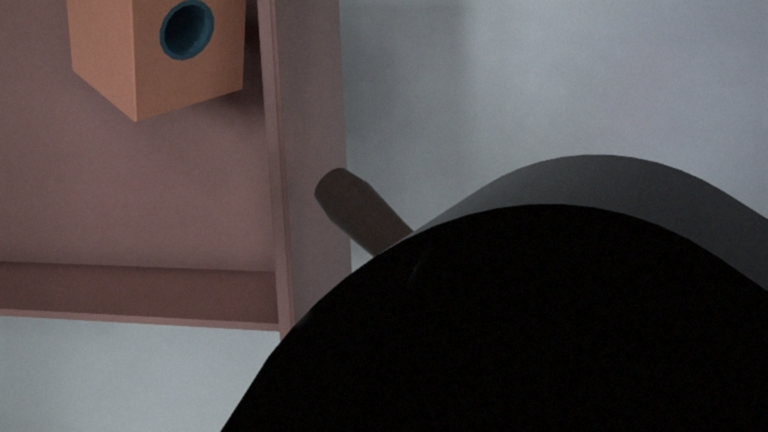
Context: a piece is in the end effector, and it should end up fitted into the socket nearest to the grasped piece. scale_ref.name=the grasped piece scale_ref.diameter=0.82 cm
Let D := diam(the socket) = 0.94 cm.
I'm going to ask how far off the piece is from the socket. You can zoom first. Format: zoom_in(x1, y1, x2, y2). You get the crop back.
zoom_in(100, 0, 500, 400)
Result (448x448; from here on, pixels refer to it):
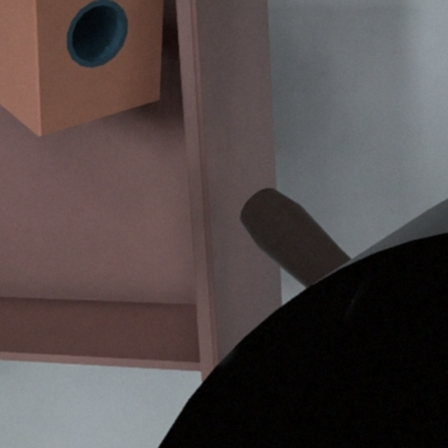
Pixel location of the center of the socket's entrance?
(97,34)
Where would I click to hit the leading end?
(259,207)
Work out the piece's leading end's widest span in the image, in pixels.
51
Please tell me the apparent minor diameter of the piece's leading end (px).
28
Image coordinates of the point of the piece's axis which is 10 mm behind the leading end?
(304,250)
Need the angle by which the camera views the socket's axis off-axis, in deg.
41
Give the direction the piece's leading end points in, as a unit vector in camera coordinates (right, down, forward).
[-0.64, -0.59, 0.50]
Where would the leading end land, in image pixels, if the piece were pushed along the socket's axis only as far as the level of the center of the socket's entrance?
(88,81)
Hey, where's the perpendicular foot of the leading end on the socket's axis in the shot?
(274,156)
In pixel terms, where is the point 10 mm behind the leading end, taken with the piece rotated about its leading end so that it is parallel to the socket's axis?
(308,244)
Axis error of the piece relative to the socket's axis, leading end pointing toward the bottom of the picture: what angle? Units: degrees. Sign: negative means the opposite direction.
-6
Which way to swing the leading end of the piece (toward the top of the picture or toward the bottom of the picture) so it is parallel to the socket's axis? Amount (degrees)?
6° down
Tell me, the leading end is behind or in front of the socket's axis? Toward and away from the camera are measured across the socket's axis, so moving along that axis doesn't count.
Behind
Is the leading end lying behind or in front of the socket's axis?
Behind
